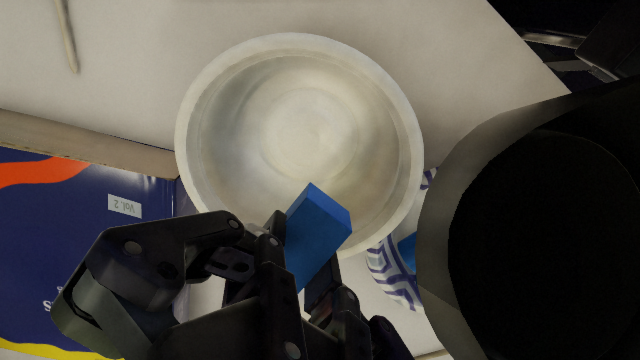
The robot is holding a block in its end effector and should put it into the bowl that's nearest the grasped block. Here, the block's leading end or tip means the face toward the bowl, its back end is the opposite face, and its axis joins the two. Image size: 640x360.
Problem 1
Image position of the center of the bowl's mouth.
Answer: [295, 167]
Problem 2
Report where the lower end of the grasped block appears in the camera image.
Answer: [299, 234]
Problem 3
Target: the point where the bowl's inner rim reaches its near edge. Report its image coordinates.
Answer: [326, 53]
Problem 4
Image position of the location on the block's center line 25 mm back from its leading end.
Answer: [294, 253]
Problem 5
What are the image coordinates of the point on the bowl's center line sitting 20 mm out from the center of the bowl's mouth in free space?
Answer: [290, 181]
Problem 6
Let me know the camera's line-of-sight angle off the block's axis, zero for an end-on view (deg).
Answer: 24°
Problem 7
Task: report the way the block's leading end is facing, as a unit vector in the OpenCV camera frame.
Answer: [0.03, -0.25, 0.97]
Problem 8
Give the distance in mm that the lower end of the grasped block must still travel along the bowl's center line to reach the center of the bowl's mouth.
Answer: 26 mm
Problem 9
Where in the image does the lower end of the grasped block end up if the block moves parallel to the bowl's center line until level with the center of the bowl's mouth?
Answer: [304, 211]
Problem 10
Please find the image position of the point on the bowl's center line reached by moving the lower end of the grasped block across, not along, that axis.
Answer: [289, 186]
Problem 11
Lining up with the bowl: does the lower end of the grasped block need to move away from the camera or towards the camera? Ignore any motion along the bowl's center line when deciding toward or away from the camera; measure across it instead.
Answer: Towards
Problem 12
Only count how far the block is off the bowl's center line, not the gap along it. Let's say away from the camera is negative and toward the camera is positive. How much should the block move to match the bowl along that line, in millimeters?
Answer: +30 mm
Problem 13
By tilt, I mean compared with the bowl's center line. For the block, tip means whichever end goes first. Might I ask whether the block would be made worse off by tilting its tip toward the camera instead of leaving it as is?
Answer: No
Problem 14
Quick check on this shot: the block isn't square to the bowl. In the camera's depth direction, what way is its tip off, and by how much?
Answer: Away from the camera, 13°
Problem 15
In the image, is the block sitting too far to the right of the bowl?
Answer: Yes
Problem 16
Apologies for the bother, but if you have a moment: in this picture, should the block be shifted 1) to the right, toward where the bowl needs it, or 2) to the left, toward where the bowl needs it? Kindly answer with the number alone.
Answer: 2
